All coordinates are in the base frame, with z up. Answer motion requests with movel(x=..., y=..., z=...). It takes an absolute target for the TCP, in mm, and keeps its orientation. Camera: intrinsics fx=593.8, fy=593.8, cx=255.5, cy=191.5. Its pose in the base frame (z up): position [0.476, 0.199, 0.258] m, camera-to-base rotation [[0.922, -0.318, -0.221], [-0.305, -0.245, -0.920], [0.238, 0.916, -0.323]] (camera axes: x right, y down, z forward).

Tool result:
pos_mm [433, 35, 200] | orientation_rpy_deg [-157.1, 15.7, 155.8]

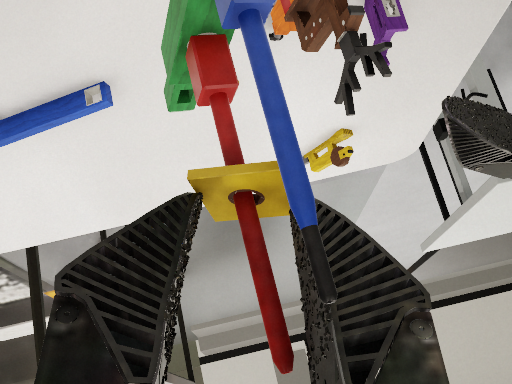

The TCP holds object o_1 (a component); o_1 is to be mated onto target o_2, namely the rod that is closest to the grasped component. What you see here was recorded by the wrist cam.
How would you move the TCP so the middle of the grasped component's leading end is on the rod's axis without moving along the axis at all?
movel(x=432, y=36, z=200)
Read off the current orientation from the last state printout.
[-157.1, 15.7, 155.8]
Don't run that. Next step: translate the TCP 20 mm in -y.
movel(x=433, y=15, z=200)
